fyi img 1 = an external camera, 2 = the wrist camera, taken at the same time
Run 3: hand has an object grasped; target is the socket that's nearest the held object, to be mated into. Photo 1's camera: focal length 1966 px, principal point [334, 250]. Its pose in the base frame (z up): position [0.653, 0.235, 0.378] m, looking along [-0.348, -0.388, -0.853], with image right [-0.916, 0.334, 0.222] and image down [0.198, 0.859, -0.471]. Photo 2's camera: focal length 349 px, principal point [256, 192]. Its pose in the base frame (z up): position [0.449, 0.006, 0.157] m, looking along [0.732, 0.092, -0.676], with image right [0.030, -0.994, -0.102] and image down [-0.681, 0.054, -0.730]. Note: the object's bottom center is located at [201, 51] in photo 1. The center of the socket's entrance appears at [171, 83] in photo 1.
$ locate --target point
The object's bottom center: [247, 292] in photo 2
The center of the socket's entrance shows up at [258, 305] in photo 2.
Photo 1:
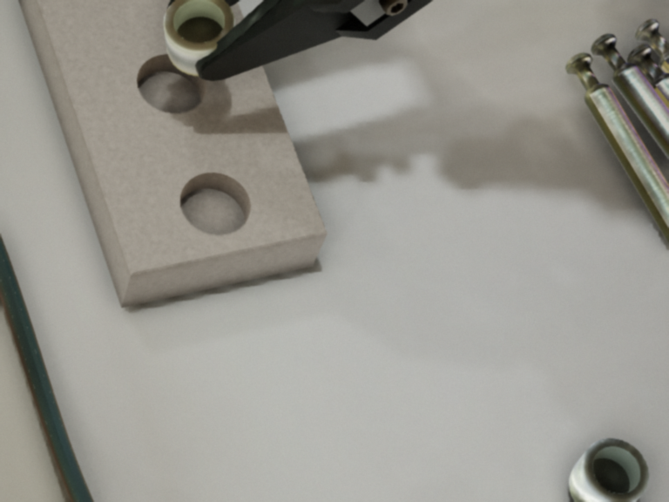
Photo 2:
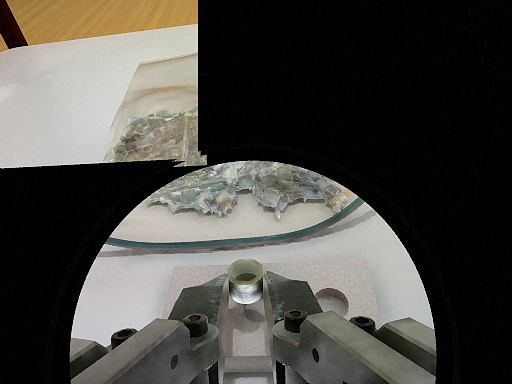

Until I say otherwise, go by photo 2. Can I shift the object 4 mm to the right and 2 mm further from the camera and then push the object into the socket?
No. Tilt the object's back end 4 degrees to the left and 11 degrees nearer to the camera, pivoting on its bottom. Then make that move, and slide it straight in.
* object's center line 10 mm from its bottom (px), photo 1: [199, 25]
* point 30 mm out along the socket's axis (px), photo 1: [193, 5]
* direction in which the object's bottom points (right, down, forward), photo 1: [-0.02, 0.45, 0.89]
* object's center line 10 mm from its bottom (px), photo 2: [245, 274]
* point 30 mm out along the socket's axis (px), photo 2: [251, 265]
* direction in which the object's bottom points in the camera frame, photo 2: [0.06, 0.85, 0.52]
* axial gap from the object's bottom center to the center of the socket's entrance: 16 mm
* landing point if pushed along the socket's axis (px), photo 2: [251, 312]
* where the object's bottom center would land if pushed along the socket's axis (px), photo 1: [189, 92]

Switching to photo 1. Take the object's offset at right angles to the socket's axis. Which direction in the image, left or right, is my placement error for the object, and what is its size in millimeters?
Right, 4 mm

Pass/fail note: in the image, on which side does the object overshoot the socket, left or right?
Right
